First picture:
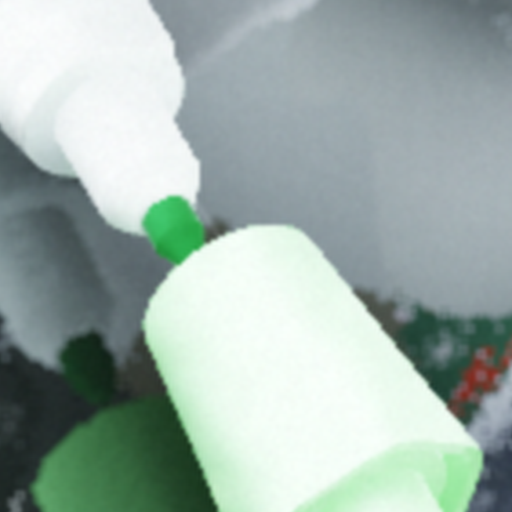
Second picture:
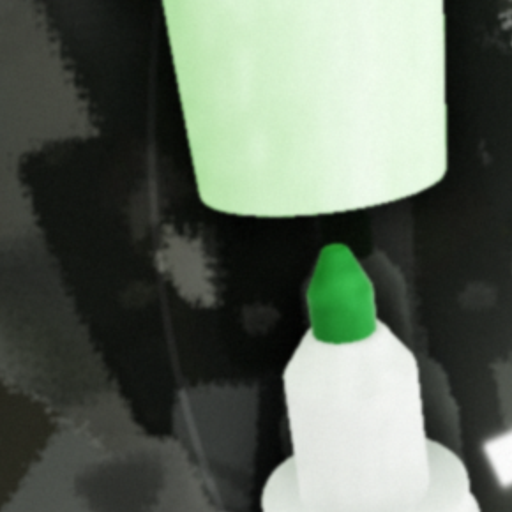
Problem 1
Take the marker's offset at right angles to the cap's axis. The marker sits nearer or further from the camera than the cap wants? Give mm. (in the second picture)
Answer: Further, 1.6 mm.
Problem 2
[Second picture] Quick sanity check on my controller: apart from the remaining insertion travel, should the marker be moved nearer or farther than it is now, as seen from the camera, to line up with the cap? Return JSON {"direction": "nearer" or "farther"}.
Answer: {"direction": "nearer"}
